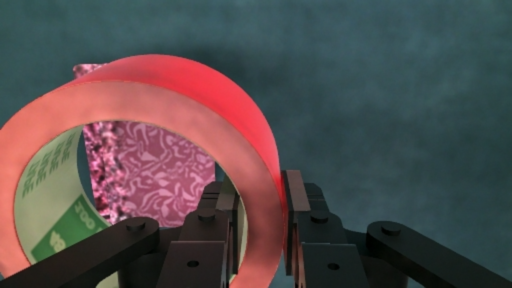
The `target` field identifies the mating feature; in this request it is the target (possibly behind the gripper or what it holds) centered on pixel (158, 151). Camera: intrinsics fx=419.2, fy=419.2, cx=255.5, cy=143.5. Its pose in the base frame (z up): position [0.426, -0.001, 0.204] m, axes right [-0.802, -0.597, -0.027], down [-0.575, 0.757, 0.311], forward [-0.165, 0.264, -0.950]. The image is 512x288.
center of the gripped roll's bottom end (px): (164, 170)
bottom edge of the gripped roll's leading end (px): (172, 266)
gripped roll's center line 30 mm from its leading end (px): (146, 203)
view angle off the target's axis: 24 degrees
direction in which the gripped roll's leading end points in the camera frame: [0.02, -0.35, 0.94]
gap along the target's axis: 30.3 mm
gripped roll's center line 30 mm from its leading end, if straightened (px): (145, 200)
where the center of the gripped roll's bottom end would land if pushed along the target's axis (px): (178, 148)
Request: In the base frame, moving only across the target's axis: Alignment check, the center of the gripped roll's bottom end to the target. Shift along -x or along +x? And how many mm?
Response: +x, 7.1 mm
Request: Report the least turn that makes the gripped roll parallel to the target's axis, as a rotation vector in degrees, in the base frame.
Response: [2, 2, 0]
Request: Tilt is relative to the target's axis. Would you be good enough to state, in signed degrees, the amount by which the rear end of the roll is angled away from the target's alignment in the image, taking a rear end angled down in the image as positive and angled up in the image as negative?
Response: +2°
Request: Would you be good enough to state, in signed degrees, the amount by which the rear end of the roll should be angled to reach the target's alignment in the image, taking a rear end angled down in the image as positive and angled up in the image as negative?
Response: -2°
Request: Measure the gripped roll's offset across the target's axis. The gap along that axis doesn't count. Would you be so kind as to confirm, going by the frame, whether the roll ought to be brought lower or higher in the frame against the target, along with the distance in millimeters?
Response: Lower, 2.0 mm
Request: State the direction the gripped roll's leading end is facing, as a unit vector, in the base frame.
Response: [0.03, -0.03, -1.00]
